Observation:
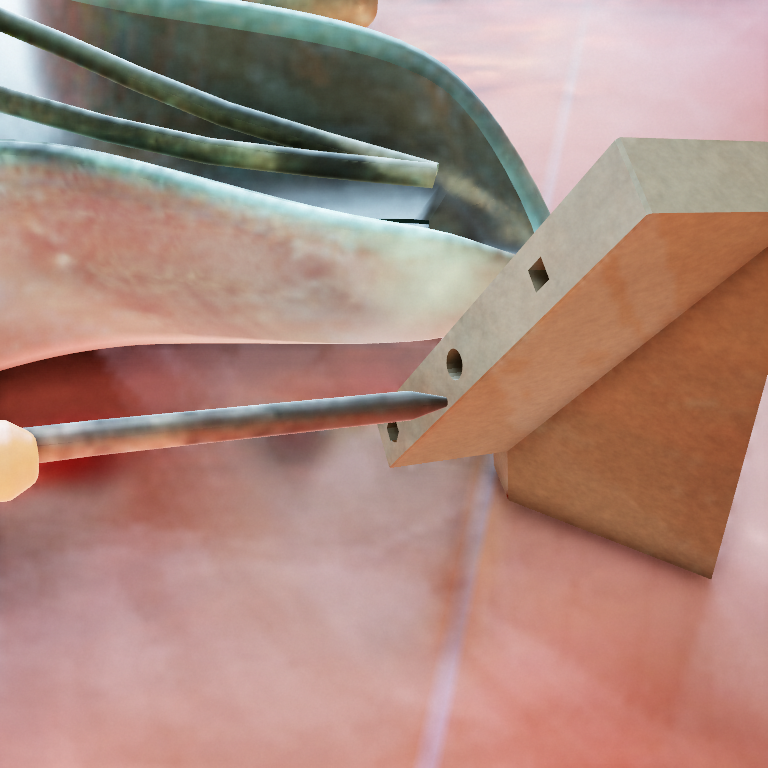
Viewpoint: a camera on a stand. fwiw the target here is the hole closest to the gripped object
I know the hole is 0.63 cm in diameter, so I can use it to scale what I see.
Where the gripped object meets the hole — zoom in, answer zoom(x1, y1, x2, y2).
zoom(280, 280, 520, 520)
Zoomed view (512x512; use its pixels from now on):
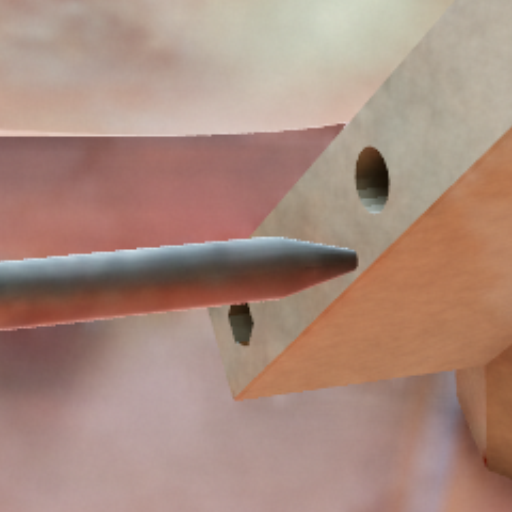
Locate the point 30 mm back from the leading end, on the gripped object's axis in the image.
[47, 288]
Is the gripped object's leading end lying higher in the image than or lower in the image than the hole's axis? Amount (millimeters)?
lower, 7.1 mm
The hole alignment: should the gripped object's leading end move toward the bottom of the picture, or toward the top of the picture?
up
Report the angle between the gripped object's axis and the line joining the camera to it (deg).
58°
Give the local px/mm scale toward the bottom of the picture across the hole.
10.8
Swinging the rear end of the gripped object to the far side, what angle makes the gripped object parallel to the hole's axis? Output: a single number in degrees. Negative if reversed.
3
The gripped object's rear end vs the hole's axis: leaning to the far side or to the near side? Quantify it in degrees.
near side, 3°
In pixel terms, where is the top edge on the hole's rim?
[368, 145]
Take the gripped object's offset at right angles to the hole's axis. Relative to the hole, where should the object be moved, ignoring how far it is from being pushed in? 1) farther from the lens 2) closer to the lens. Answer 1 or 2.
1
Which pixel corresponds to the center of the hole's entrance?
[372, 180]
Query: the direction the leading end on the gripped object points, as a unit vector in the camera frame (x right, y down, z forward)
[0.88, -0.07, 0.48]
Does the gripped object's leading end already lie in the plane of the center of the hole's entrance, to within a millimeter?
no
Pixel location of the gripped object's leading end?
[352, 260]
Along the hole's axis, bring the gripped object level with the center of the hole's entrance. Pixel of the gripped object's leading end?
[394, 255]
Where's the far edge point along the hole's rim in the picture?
[355, 182]
